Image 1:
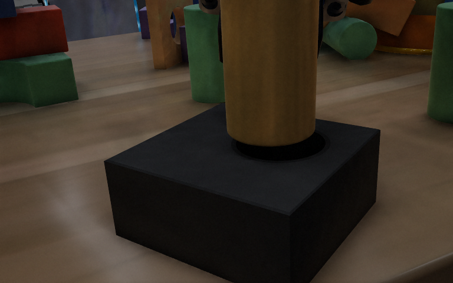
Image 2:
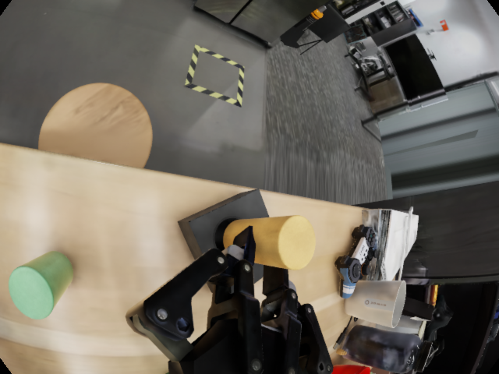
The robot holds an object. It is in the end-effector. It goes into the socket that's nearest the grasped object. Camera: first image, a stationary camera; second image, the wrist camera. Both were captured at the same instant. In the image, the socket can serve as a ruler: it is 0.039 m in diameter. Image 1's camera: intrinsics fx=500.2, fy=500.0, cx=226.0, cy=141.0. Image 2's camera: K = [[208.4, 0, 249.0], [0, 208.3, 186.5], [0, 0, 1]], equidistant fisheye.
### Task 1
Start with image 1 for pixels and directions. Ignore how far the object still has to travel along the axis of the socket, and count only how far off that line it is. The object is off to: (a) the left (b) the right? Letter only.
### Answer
a
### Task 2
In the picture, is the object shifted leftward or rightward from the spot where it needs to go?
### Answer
It's shifted leftward.
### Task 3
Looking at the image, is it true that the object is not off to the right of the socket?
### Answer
Yes
